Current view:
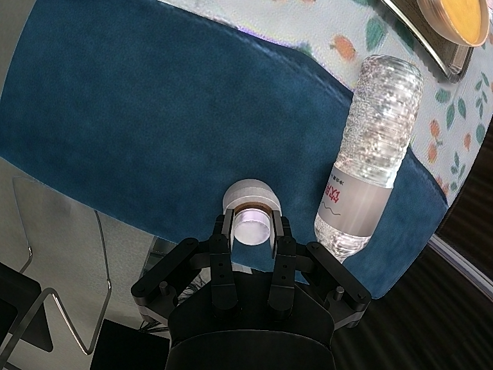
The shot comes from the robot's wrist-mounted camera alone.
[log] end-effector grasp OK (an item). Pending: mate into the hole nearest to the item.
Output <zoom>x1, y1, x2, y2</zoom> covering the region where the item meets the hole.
<zoom>200, 160, 300, 260</zoom>
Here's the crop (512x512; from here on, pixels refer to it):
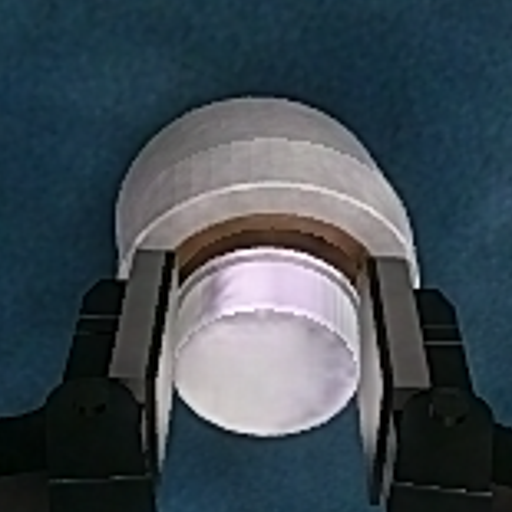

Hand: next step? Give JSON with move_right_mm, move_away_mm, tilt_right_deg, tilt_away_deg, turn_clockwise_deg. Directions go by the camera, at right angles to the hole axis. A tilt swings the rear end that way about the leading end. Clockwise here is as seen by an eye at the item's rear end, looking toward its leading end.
{"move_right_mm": 0.3, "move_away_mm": 1.7, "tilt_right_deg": 3, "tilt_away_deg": 3, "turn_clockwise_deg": 0}

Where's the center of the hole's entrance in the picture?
(268, 299)

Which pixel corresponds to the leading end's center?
(267, 318)

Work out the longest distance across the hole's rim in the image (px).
194 px

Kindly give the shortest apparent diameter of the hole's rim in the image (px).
135 px

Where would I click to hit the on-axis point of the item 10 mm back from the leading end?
(266, 360)

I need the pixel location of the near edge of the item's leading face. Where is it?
(263, 246)

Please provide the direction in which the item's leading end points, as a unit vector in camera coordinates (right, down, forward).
[0.04, -0.57, 0.82]

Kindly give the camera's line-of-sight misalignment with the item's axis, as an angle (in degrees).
44 degrees

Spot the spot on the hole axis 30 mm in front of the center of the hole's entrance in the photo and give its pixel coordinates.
(275, 436)

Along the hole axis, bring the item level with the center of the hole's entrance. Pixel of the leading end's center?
(266, 292)

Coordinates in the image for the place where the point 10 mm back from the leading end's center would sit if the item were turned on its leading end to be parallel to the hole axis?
(269, 362)
